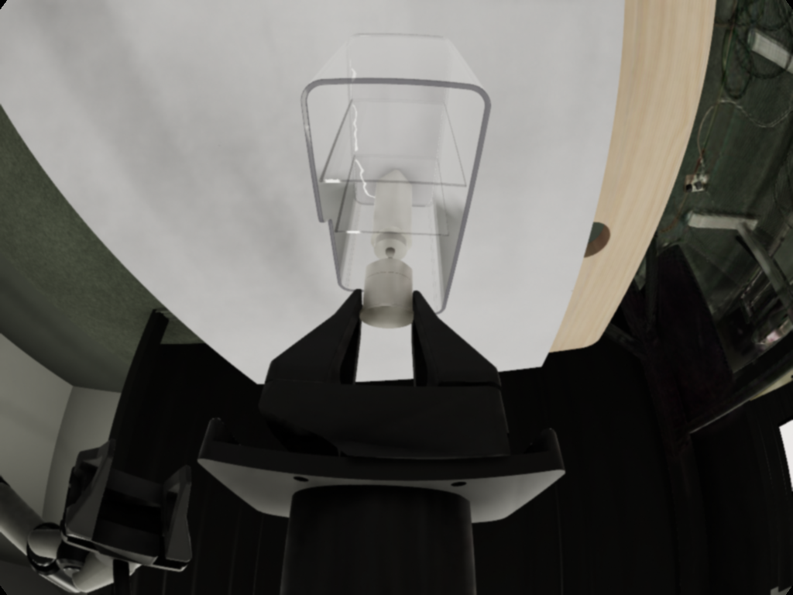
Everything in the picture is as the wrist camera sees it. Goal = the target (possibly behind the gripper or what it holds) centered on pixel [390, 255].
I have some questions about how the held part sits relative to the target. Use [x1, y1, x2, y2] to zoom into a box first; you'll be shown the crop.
[320, 200, 440, 320]
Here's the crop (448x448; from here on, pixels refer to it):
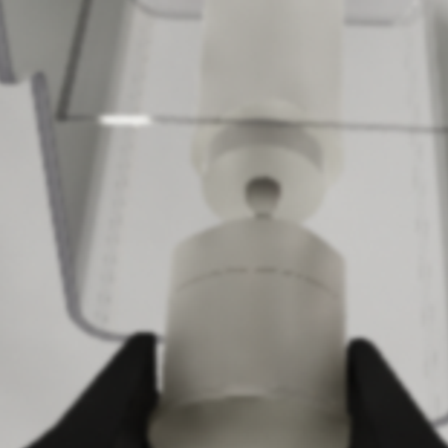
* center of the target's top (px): (262, 207)
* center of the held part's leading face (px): (258, 266)
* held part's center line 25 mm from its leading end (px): (251, 433)
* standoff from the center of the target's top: 19 mm
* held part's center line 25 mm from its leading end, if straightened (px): (251, 417)
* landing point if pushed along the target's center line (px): (262, 167)

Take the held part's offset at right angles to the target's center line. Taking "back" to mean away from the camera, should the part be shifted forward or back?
back

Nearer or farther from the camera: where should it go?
farther

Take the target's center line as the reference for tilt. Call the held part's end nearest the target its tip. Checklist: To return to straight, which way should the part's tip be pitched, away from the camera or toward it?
The tip should be pitched 10° away from the camera.

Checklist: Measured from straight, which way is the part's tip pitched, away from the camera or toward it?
The tip is pitched 10° toward the camera.
